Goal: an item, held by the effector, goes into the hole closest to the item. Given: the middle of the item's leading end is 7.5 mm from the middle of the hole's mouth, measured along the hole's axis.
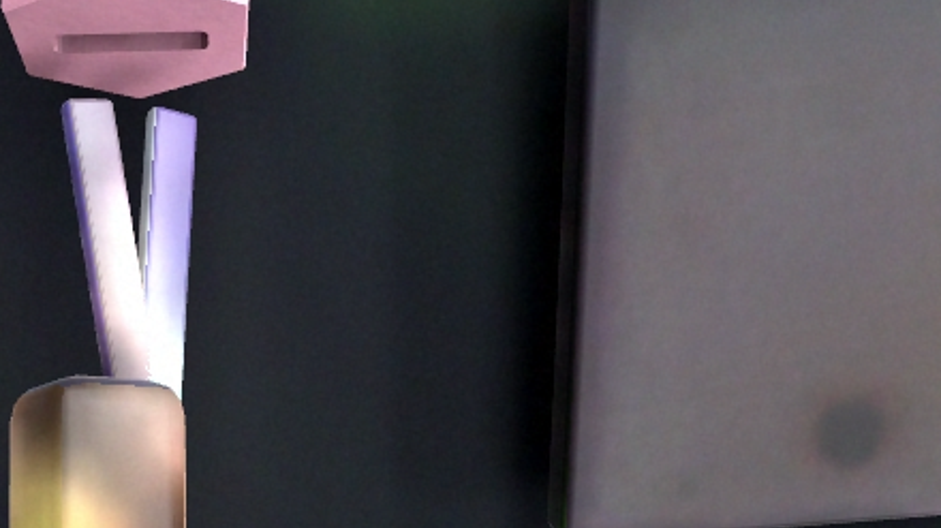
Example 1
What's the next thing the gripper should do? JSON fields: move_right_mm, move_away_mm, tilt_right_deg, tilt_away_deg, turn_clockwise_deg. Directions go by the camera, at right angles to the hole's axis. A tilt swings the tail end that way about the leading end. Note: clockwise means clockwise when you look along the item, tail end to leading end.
{"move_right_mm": -0.1, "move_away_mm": -0.4, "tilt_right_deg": 0, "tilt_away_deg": -1, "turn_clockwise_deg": -30}
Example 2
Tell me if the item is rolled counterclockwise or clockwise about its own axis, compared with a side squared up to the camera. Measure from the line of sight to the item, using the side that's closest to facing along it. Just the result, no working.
Clockwise
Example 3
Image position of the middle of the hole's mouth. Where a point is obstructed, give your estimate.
[130, 42]
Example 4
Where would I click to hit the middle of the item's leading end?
[130, 103]
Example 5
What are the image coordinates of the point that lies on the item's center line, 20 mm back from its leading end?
[130, 268]
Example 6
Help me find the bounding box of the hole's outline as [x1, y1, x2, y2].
[49, 30, 208, 53]
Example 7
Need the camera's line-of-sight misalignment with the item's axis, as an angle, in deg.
67.0
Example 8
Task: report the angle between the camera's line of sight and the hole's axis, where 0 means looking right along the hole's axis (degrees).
63.3
